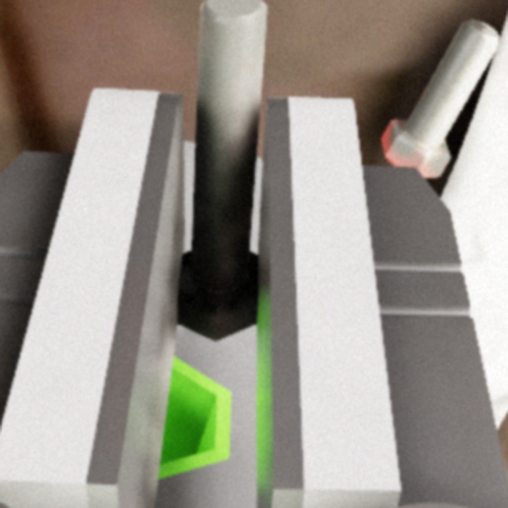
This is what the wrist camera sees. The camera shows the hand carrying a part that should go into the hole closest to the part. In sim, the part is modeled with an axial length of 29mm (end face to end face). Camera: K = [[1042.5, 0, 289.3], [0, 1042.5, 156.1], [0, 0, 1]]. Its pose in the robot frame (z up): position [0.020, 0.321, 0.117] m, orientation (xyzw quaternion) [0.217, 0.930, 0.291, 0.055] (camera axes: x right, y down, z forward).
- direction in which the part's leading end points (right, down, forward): [-0.07, 0.84, 0.55]
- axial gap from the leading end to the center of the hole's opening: 14.5 mm
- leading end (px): (217, 308)

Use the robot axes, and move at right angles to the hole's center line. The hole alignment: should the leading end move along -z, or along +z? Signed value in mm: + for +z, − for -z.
-0.1
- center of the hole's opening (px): (157, 411)

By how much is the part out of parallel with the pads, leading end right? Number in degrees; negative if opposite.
0
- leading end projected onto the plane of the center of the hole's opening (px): (180, 416)

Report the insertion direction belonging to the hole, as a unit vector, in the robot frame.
[0.67, 0.74, 0.00]

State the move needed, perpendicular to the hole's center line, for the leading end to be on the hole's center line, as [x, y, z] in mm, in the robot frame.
[1.7, -1.5, -0.1]

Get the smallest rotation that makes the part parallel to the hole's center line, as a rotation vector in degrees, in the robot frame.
[-1, 1, -13]
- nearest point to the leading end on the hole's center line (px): (193, 303)

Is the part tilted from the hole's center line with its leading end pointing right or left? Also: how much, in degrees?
13° right
